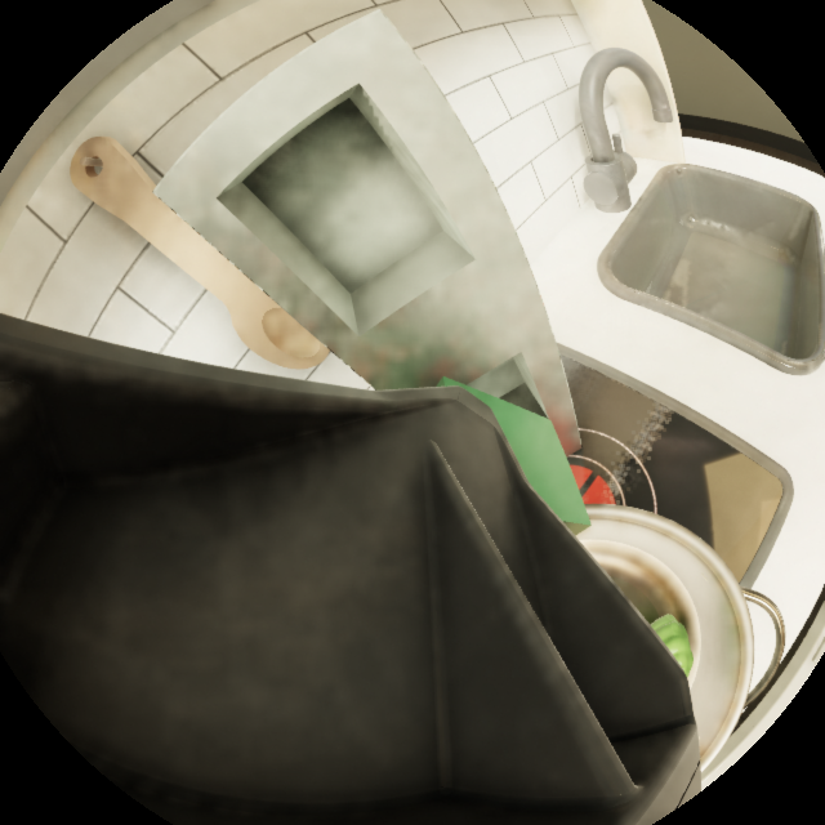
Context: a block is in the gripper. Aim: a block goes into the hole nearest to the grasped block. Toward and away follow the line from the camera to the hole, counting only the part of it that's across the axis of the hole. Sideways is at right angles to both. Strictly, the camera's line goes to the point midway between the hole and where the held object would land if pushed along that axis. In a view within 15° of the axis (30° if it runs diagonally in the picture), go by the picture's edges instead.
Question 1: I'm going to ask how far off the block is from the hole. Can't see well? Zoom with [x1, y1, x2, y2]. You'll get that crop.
[290, 230, 630, 570]
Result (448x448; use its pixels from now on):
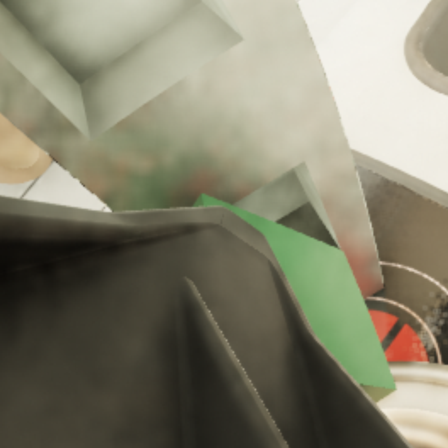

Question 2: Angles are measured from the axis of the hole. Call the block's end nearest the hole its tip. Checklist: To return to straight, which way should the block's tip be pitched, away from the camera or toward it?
The tip should be pitched 10° toward the camera.

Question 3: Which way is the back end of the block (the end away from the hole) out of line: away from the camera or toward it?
Toward it

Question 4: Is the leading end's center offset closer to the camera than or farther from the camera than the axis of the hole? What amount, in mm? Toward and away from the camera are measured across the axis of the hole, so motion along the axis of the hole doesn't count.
closer, 10.3 mm

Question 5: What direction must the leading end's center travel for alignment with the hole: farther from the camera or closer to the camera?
farther

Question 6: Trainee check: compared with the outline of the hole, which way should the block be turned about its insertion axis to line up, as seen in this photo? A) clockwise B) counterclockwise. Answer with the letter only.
A

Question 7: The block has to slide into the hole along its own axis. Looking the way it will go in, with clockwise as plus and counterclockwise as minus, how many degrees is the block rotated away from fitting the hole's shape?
-32°

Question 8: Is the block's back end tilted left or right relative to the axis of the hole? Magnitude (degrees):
left, 9°

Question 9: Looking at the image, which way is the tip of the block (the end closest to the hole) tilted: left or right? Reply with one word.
right

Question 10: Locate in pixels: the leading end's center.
[246, 264]

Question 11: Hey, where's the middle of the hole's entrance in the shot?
[274, 244]

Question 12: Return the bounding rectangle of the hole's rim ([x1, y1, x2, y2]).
[183, 161, 341, 303]

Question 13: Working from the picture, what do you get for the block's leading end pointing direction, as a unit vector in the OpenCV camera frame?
[-0.03, -0.69, 0.73]

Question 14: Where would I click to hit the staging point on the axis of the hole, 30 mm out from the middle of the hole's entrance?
[325, 342]

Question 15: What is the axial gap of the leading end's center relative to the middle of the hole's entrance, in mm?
8.3 mm

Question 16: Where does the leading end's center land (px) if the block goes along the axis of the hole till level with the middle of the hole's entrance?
[234, 238]

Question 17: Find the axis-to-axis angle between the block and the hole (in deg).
13°

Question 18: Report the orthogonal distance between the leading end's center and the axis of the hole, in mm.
13.3 mm
